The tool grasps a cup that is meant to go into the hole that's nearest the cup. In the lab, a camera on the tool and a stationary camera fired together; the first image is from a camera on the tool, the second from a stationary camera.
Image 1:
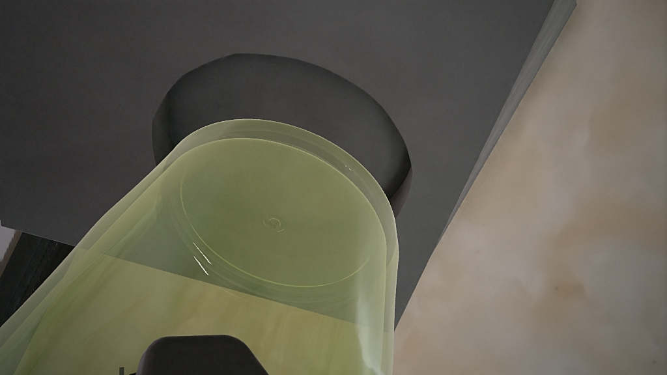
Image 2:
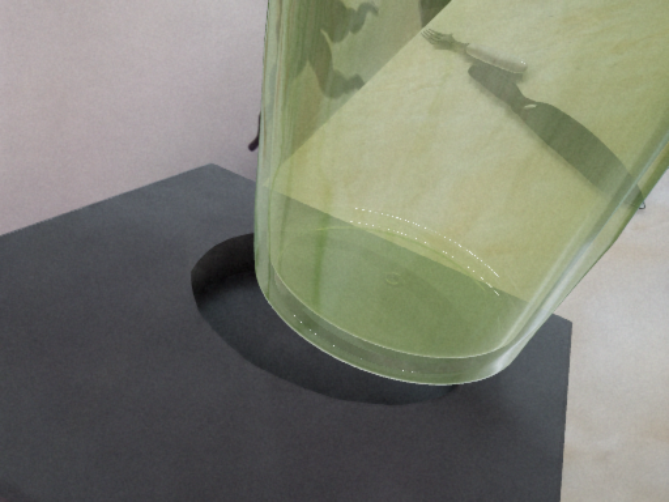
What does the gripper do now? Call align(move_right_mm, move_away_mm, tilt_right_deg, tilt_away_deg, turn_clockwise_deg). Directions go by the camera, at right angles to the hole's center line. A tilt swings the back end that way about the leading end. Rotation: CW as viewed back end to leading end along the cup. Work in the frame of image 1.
align(-3.6, -9.5, 4, 0, 0)
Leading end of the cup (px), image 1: [278, 214]
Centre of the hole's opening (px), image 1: [279, 167]
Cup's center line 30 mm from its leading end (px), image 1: [240, 302]
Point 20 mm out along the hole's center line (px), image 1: [260, 222]
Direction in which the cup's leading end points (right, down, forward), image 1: [0.24, -0.64, 0.73]
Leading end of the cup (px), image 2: [388, 290]
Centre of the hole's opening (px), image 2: [337, 301]
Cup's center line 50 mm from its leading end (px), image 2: [467, 76]
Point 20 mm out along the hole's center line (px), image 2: [362, 226]
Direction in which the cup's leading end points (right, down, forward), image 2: [-0.25, 0.83, 0.50]
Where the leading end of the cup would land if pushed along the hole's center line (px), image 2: [379, 314]
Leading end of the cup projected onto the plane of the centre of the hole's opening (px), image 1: [284, 196]
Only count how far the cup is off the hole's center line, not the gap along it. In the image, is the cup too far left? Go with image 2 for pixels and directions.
No
